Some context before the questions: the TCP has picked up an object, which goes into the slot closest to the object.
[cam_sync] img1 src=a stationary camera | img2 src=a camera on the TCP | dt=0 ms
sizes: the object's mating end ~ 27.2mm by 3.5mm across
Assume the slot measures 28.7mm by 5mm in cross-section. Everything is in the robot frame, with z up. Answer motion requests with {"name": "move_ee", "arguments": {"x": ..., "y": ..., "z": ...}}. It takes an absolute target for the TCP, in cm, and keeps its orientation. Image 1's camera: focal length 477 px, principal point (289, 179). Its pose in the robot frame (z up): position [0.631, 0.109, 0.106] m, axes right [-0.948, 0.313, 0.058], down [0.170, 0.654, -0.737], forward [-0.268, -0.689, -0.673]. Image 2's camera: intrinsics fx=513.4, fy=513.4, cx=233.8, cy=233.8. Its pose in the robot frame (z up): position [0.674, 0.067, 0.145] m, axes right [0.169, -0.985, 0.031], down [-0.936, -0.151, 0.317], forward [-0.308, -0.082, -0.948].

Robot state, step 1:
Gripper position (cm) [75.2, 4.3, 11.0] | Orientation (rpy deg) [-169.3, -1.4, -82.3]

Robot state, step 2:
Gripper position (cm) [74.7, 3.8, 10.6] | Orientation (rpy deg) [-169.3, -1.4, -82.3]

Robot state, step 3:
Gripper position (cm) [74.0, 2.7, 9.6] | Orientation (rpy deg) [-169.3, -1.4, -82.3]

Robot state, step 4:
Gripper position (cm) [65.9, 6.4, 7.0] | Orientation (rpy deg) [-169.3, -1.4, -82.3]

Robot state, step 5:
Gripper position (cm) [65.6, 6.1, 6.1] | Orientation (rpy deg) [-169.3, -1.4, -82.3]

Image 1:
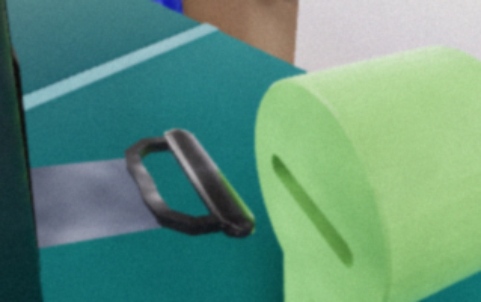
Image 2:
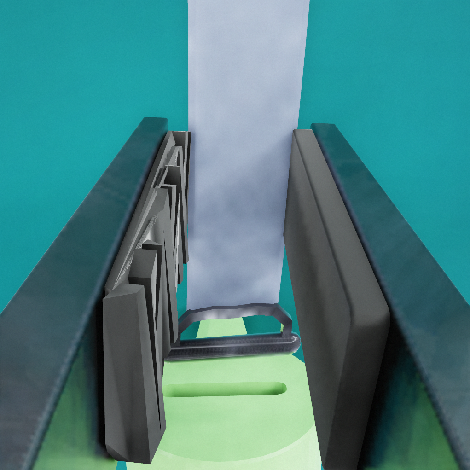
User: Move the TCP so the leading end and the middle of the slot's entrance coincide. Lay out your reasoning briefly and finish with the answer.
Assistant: Now at [65.6, 6.1, 6.1]
Move by [-1.6, -0.1, -1.2]
x: 65.6 - 1.6 = 64.0
y: 6.1 - 0.1 = 6.0
z: 6.1 - 1.2 = 4.9
Answer: {"name": "move_ee", "arguments": {"x": 64.0, "y": 6.0, "z": 4.9}}
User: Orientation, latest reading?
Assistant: [-169.3, -1.4, -82.3]
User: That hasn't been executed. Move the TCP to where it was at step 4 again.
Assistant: {"name": "move_ee", "arguments": {"x": 65.9, "y": 6.4, "z": 7.0}}
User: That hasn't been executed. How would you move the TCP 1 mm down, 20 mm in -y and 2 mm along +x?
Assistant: {"name": "move_ee", "arguments": {"x": 65.8, "y": 4.1, "z": 6.0}}
